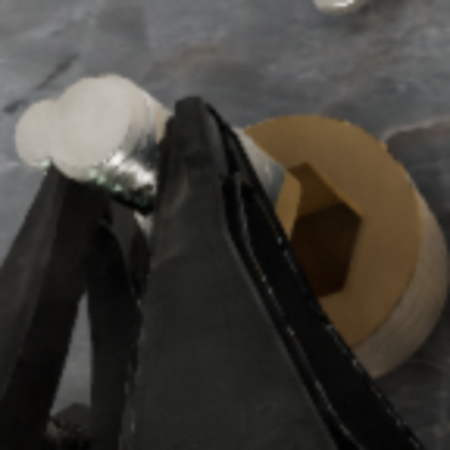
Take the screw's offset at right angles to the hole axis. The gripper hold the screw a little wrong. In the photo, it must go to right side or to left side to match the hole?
Right side

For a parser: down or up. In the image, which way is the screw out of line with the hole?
up

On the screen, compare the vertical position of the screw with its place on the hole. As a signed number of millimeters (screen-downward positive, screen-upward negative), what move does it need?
+1.2 mm

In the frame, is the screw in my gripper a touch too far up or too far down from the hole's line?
up

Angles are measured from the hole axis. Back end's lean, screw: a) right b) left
b
